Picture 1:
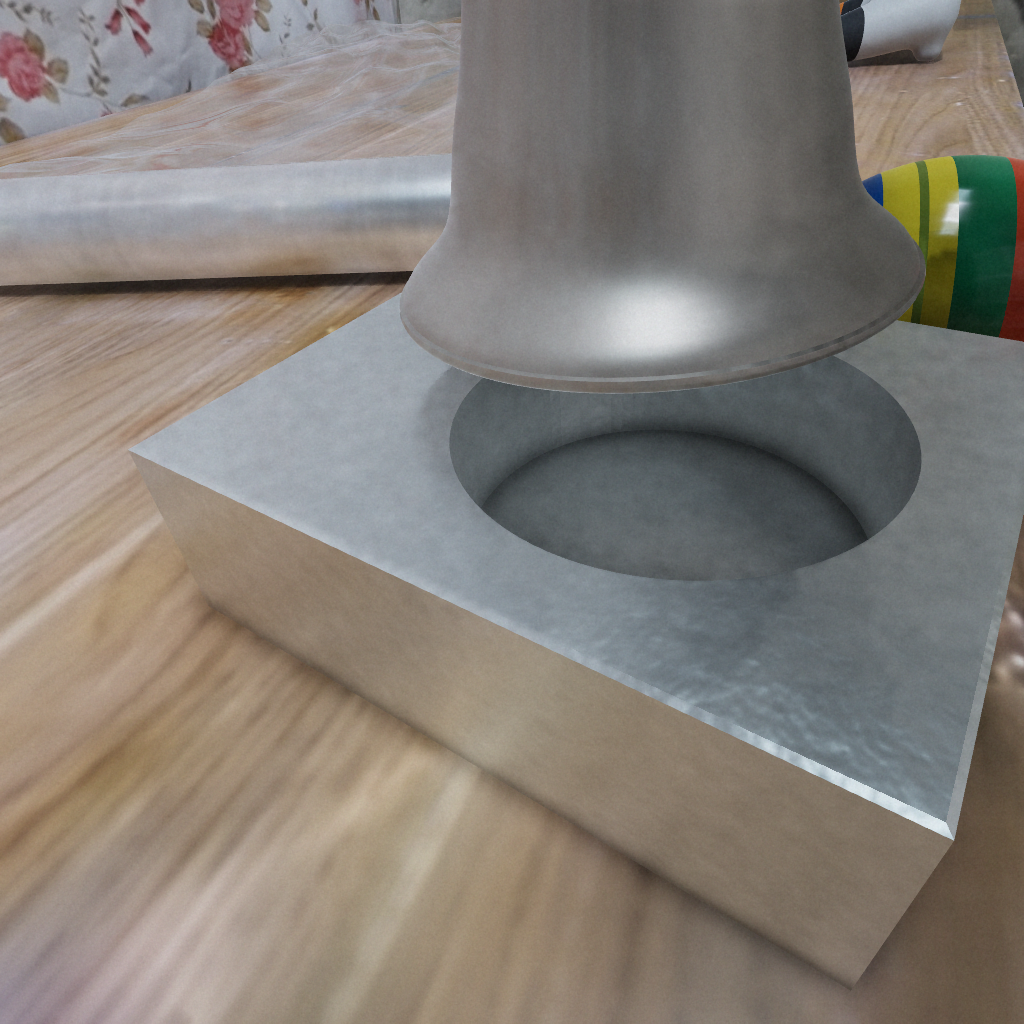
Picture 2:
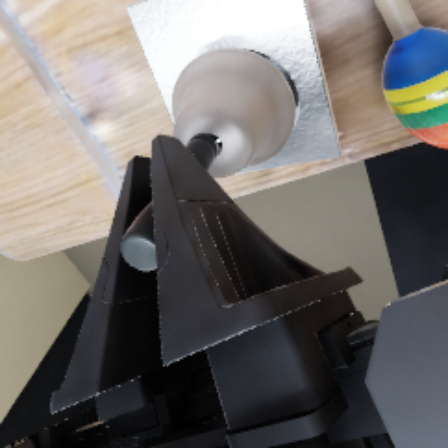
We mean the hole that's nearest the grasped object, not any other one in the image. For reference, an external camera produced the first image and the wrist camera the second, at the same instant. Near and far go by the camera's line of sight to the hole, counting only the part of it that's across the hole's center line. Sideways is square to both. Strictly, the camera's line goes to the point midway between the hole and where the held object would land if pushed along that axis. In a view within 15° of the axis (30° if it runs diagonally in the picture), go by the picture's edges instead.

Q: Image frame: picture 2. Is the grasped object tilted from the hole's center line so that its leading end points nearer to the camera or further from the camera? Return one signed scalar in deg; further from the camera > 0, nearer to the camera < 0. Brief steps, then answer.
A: Leading end at [231, 110]
50 mm back along its center line: [209, 145]
If it were straight, that would be at [212, 151]
The difference has a component of 3.9 px nearer to the camera
At about 1.75 px/mm, that's 3.9 / 1.75 = 2.2 mm
Its tail end leans asin(2.2 / 50) = 3° that way, so its leading end points further from the camera
Answer: 3

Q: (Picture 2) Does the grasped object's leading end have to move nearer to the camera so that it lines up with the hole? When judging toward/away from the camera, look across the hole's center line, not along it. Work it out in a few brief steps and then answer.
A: Picture 2: leading end at [231, 110], hole at [240, 105]
Picture 1: leading end at [644, 275], hole at [671, 420]
Let g be the gap along the axis, d the offset away from picture 2's camera, and s the offset to the right in picture 2
s ≈ -3.8 mm
In picture 2 it looks 5.0 mm out along the axis: 0.41 g + 0.91 d + 0.02 s = 5.0
In picture 1 it looks 22.0 mm out along the axis: 0.84 g - 0.48 d + 0.25 s = 22.0
Solving: g = 24.3 mm, d = -5.4 mm
Answer: No

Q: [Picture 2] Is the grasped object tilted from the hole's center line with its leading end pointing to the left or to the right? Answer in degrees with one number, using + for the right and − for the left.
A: 3

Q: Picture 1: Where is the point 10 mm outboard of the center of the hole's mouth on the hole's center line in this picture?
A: [675, 368]

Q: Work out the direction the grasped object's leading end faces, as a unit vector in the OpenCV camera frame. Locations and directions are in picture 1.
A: [0.14, 0.78, 0.61]

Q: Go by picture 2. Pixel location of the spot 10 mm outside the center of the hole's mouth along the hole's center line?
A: [238, 111]

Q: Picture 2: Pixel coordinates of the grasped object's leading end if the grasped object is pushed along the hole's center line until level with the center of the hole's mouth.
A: [238, 96]

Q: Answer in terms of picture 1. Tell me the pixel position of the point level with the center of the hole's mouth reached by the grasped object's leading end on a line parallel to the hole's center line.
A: [638, 409]
